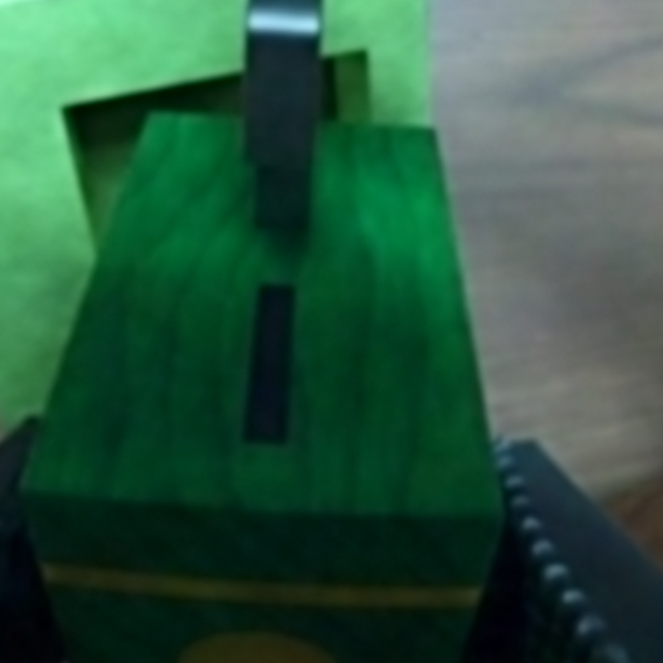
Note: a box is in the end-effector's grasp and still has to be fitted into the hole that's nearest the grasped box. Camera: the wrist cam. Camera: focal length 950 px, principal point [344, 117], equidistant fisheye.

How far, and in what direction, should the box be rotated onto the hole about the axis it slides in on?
7 degrees counterclockwise
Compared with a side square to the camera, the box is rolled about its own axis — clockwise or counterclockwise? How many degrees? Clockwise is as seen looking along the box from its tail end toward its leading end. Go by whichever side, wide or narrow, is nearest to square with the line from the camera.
2° counterclockwise
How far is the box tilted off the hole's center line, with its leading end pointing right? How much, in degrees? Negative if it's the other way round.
15
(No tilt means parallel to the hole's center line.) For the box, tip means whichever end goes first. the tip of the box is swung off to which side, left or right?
right
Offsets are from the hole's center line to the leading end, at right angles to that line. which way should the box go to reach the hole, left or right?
left
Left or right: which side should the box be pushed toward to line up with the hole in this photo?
left
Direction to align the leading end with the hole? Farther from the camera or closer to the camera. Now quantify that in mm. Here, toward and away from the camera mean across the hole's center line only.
2 mm closer
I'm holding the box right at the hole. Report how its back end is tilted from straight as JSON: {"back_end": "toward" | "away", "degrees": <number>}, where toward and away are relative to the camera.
{"back_end": "toward", "degrees": 6}
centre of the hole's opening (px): [235, 211]
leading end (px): [287, 243]
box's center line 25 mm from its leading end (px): [276, 389]
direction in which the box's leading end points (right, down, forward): [-0.01, -0.46, 0.89]
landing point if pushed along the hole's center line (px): [273, 210]
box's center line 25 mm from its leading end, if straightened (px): [346, 389]
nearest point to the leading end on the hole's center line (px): [246, 245]
